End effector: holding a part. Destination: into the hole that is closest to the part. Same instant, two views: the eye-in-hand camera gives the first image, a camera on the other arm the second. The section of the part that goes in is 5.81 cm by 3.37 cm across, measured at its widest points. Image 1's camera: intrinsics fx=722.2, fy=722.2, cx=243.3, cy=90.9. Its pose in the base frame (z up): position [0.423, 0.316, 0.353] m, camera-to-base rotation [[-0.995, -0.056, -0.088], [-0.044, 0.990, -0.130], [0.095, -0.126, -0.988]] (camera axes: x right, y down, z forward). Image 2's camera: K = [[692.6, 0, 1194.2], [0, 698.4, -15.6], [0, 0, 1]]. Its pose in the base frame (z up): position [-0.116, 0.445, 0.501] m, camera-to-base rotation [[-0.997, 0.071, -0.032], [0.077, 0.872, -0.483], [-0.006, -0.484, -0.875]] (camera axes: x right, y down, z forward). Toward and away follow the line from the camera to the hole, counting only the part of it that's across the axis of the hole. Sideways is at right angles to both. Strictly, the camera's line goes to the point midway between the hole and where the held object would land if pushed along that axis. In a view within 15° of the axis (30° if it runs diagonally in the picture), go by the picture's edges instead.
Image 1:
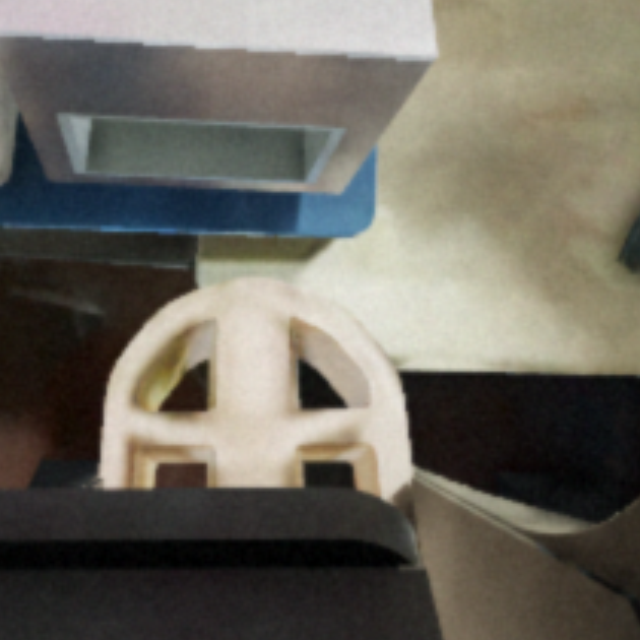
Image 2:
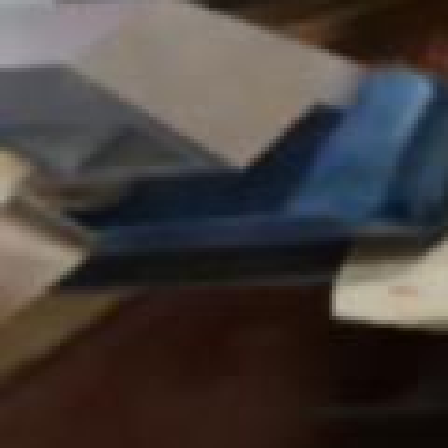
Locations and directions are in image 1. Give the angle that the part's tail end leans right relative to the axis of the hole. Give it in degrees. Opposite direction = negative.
1
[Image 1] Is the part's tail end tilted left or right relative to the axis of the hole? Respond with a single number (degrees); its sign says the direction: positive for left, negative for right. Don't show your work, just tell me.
-1
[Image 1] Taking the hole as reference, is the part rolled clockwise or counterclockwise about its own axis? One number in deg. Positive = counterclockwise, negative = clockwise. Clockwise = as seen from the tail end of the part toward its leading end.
6
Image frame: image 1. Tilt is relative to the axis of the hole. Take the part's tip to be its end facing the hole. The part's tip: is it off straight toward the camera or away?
Away, by 6°.
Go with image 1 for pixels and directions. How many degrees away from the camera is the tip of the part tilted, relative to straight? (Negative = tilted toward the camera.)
6°
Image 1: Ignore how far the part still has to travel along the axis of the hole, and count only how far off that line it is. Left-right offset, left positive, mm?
-13.5 mm
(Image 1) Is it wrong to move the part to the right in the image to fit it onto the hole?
Yes
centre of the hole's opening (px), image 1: (199,152)
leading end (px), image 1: (252,299)
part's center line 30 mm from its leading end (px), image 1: (254,442)
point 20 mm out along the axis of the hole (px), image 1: (196,229)
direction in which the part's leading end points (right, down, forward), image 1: [-0.01, -0.85, 0.53]
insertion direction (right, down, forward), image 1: [0.01, -0.90, 0.44]
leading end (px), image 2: (35,209)
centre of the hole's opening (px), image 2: (96,145)
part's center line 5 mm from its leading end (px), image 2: (21,219)
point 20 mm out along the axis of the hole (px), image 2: (49,181)
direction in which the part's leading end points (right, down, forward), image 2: [-0.08, -0.59, 0.81]
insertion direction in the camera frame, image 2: [-0.07, -0.67, 0.74]
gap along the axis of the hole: 36.4 mm
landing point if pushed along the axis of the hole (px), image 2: (122,142)
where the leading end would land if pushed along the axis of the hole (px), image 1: (252,153)
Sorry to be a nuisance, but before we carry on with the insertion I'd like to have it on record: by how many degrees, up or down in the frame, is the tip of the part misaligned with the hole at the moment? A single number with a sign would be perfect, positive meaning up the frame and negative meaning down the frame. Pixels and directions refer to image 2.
-5°
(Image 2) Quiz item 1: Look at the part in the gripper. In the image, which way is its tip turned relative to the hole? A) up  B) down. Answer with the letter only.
B
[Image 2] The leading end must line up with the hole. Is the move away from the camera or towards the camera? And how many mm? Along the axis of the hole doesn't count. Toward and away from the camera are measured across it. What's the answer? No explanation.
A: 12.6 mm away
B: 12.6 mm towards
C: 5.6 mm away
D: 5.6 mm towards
A
